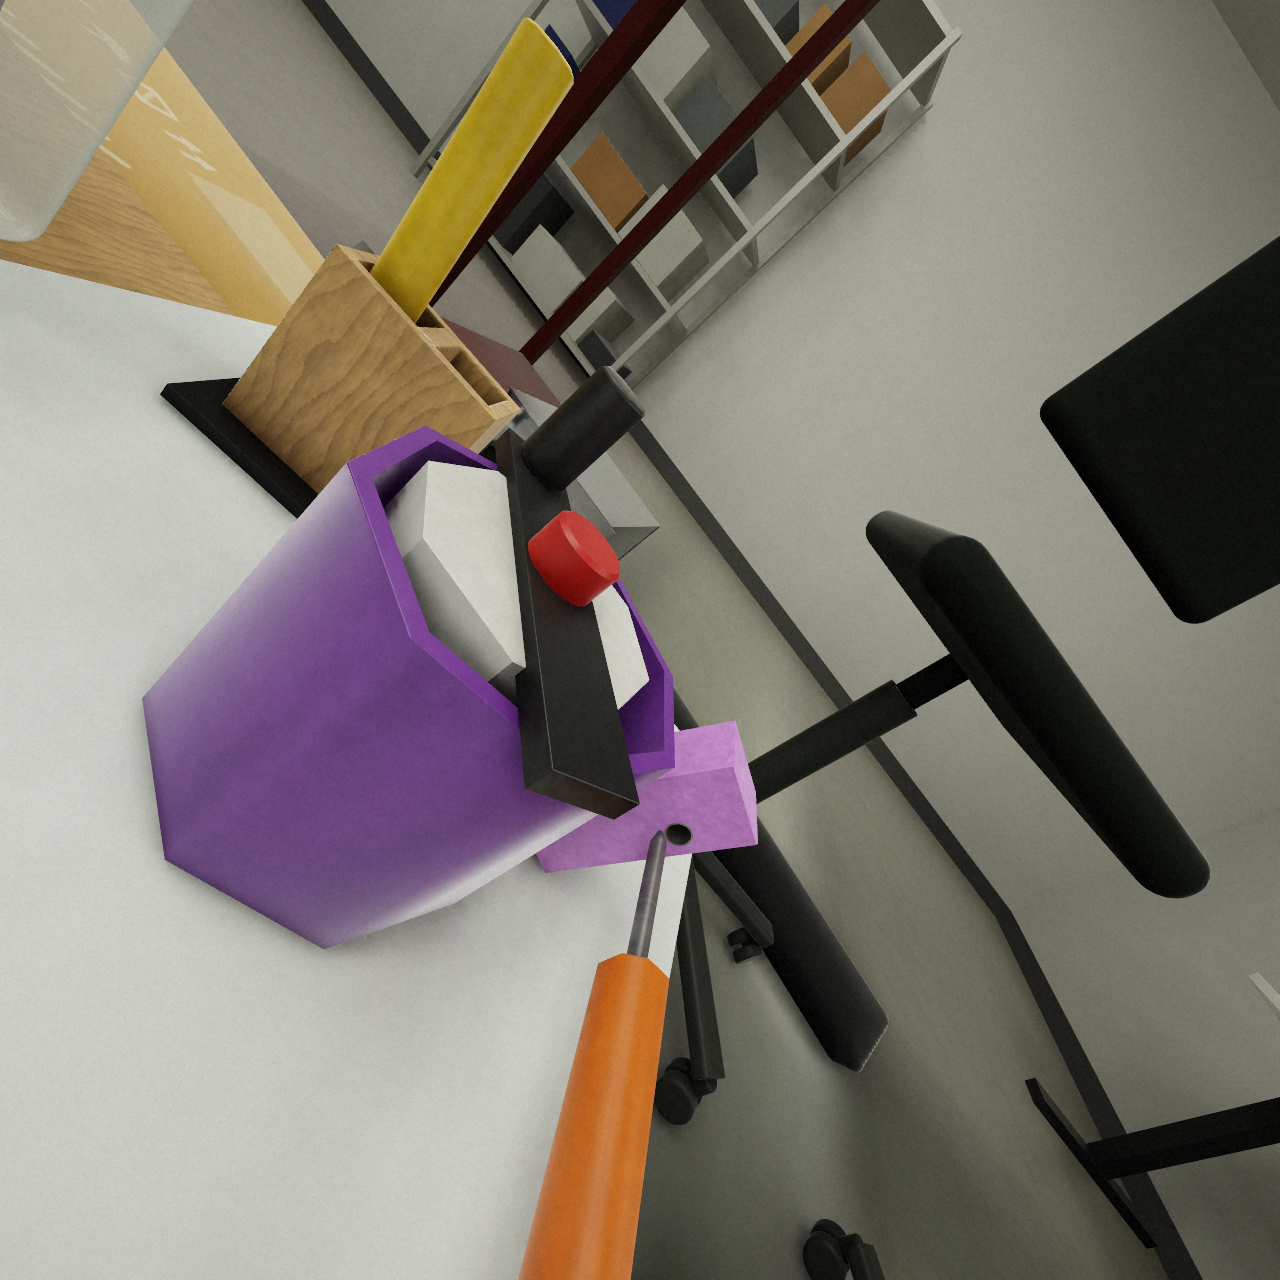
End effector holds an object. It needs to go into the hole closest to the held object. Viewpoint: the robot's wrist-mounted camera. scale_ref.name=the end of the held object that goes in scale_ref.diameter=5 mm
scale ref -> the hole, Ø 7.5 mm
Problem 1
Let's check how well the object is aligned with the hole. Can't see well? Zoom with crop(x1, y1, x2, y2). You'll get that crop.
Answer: crop(600, 780, 750, 930)
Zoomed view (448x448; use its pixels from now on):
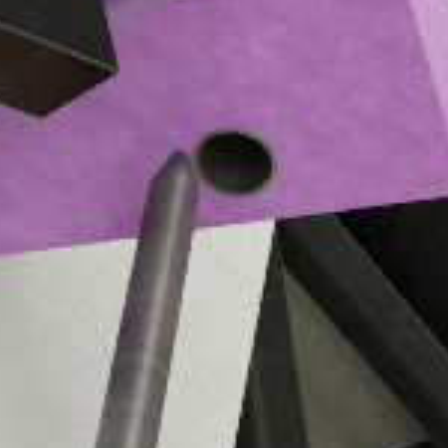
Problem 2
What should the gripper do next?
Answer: Swing the object's back end 4° to the near side, pivoting on its leading end. Shift the object 5.3 mm right and 1.7 mm to the far side. Then guide it straight in.
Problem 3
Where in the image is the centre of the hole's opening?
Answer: (234, 162)
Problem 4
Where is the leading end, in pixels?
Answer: (181, 155)
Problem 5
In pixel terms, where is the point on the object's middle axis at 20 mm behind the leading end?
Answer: (150, 318)
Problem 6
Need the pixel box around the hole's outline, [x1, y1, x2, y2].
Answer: [197, 132, 272, 193]
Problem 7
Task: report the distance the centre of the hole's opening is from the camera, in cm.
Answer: 18.1 cm
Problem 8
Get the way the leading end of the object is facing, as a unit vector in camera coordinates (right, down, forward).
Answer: [0.17, -0.42, 0.89]
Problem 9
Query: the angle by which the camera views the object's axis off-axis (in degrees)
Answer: 44
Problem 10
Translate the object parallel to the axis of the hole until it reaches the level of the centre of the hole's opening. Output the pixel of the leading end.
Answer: (184, 138)
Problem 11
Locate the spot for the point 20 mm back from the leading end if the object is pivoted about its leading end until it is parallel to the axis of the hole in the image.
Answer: (151, 307)
